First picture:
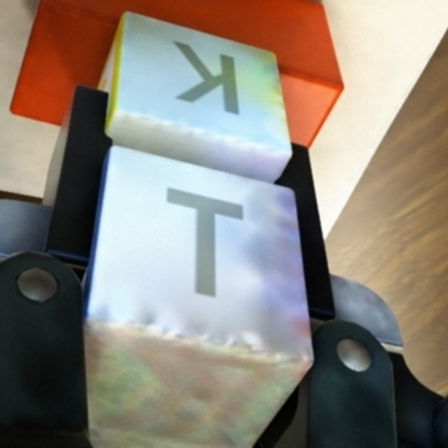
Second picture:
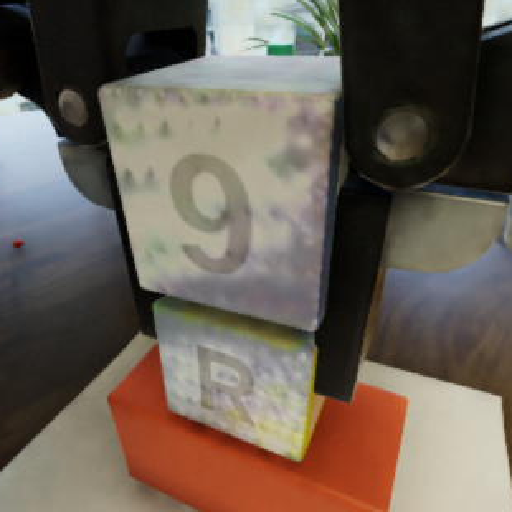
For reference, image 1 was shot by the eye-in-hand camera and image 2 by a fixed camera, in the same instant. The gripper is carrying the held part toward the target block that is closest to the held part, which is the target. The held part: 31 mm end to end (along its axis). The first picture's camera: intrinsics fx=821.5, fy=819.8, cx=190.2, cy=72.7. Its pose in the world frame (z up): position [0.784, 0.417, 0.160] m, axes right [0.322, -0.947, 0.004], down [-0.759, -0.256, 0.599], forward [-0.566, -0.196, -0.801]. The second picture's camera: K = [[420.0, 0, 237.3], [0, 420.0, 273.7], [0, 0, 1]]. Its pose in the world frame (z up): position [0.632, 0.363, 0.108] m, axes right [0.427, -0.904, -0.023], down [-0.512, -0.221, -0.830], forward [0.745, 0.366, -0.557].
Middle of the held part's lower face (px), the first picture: (175, 227)
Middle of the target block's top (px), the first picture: (177, 196)
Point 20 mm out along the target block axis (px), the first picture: (176, 295)
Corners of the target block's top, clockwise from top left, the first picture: (114, 108), (295, 154), (230, 270), (67, 234)
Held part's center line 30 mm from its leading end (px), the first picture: (168, 398)
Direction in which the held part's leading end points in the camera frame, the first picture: [0.01, -0.60, 0.80]
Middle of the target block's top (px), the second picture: (260, 278)
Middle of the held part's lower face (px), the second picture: (258, 262)
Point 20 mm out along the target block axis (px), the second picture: (261, 174)
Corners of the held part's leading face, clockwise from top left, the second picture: (137, 290), (221, 214), (361, 238), (316, 338)
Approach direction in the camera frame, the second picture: [0.02, 0.83, 0.56]
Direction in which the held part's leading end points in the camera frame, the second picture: [0.04, 0.83, 0.56]
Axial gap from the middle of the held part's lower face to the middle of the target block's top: 4.9 mm
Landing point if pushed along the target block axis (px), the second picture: (257, 284)
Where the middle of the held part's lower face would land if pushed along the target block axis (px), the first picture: (175, 205)
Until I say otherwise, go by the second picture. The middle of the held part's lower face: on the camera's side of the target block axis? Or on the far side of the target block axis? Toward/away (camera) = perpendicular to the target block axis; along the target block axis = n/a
Camera's side
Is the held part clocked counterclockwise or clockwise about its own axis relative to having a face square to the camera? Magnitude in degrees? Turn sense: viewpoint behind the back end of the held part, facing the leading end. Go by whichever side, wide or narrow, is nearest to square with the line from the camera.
Clockwise, 23°
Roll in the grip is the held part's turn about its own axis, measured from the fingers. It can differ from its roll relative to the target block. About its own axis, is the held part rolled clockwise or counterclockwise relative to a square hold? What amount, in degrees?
0°
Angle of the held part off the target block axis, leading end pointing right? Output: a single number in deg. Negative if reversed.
1
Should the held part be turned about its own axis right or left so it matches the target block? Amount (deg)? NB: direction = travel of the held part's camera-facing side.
0°
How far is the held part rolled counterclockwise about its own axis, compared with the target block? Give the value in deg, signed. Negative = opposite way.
0
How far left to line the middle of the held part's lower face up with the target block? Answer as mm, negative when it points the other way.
-0.5
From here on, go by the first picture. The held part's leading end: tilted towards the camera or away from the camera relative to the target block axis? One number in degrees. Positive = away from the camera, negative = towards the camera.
0
